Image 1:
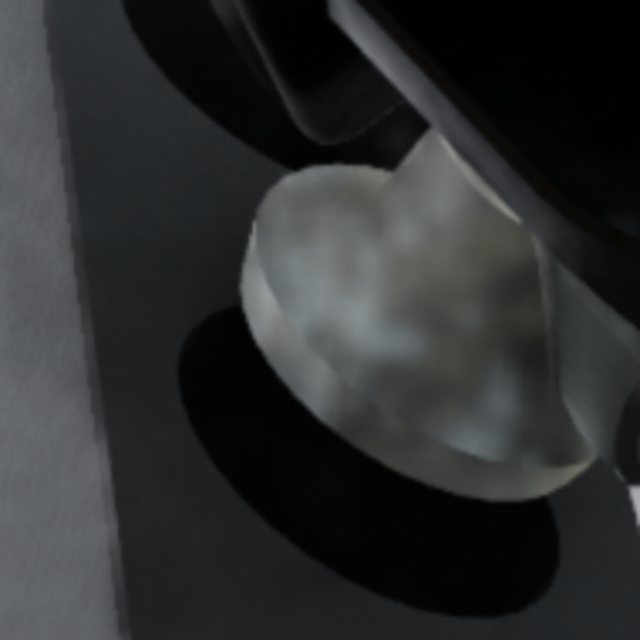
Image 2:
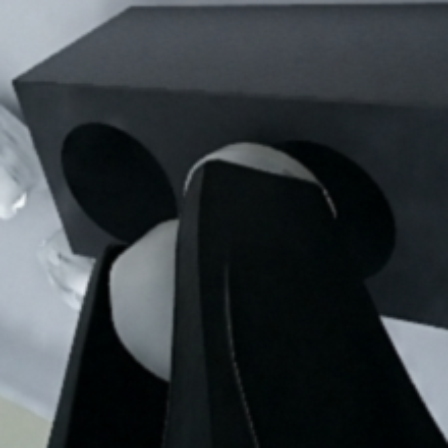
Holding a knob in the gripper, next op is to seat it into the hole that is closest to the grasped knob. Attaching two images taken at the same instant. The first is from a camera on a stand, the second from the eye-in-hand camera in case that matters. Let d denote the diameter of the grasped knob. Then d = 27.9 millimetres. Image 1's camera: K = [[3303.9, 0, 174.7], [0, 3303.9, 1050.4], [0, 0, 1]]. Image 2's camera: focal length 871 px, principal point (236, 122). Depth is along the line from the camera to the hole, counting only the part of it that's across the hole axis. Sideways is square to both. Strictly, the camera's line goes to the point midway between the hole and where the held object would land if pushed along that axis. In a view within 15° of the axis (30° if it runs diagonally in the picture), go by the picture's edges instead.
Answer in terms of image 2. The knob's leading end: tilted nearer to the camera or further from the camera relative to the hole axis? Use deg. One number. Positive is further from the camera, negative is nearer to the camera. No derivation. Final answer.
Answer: 0
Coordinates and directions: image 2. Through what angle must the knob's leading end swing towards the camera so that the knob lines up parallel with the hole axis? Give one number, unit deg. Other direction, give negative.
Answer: 0
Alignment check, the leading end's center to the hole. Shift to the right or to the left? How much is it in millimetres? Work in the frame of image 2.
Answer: right, 7.1 mm
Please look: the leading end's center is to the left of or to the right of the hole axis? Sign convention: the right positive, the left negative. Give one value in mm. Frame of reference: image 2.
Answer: -7.1
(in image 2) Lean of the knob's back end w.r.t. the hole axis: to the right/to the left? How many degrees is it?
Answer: right, 3 degrees
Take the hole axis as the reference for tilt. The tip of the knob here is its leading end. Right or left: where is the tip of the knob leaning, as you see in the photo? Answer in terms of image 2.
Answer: left
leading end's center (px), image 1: (416, 357)
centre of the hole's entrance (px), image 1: (372, 457)
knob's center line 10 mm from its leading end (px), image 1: (492, 242)
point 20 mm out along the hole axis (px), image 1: (537, 219)
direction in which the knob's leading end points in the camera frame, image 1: [-0.43, 0.59, 0.69]
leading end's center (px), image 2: (266, 207)
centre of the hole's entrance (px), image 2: (316, 213)
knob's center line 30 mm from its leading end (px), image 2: (175, 326)
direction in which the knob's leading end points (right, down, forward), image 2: [0.47, -0.51, 0.72]
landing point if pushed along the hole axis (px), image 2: (276, 196)
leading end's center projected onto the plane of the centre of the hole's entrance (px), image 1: (389, 397)
